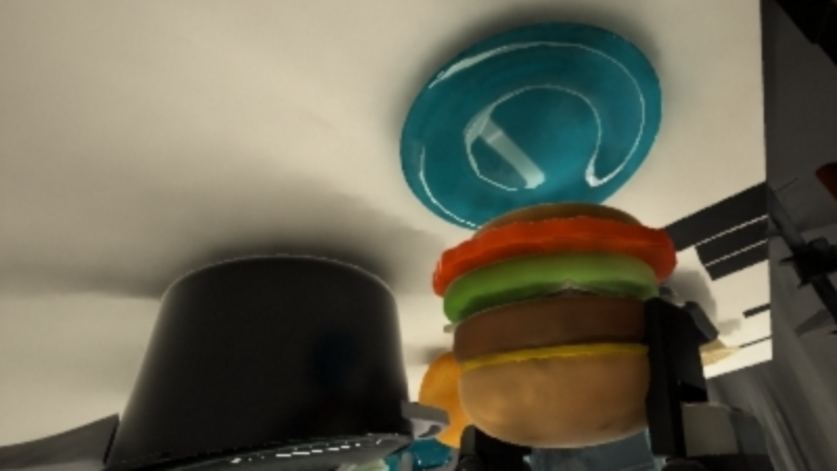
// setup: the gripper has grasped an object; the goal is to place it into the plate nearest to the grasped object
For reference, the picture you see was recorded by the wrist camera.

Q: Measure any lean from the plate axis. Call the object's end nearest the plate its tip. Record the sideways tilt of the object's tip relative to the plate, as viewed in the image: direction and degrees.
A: Right, 10.1°
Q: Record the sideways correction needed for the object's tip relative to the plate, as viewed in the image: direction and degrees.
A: Left, 10.1°
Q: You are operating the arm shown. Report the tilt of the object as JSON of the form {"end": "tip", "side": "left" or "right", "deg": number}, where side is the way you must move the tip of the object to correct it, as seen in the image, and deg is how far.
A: {"end": "tip", "side": "left", "deg": 10.1}
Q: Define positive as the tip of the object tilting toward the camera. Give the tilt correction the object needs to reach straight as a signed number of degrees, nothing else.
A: -5.0
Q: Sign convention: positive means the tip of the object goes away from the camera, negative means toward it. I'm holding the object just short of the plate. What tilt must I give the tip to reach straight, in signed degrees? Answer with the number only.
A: 5.0
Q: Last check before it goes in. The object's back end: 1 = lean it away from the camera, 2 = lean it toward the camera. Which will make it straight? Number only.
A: 2
